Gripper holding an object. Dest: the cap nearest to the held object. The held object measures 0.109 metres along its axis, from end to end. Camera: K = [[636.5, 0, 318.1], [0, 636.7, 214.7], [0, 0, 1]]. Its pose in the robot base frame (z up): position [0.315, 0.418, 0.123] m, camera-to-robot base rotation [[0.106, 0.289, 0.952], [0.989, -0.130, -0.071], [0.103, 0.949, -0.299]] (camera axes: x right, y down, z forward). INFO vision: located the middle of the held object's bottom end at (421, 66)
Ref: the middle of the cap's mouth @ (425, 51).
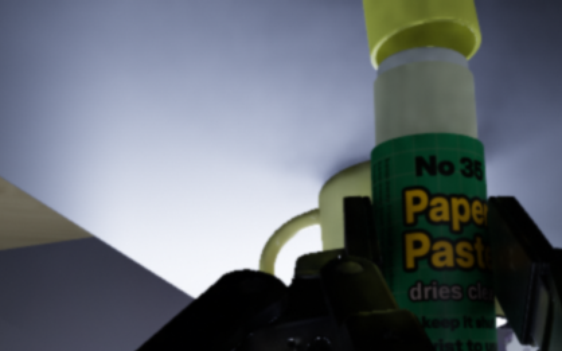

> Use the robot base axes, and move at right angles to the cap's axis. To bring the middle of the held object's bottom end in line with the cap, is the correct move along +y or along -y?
+y
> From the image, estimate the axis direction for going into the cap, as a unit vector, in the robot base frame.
[0.00, 0.00, -1.00]
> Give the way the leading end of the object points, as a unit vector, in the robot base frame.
[-0.07, 0.10, -0.99]
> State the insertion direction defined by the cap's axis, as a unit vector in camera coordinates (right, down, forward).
[-0.10, -0.95, 0.30]
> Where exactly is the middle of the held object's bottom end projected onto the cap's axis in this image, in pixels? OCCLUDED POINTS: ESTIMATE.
(428, 64)
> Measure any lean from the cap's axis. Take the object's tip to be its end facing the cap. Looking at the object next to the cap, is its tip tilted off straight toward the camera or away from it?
Its tip is tilted off toward the camera.
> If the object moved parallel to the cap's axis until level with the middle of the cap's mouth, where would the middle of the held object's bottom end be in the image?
(419, 53)
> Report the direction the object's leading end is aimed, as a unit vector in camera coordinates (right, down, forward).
[-0.01, -0.98, 0.22]
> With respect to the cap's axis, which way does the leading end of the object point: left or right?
Right
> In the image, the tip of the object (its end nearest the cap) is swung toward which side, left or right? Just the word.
right
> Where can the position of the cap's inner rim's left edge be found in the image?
(376, 62)
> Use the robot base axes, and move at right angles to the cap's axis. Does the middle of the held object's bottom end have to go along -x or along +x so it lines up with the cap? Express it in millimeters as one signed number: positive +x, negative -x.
-0.5
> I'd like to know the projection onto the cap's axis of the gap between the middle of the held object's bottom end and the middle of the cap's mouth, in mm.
4.3 mm
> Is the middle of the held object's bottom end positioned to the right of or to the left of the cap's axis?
Left
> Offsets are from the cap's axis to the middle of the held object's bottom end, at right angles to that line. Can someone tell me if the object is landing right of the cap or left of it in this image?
It's landing left of it.
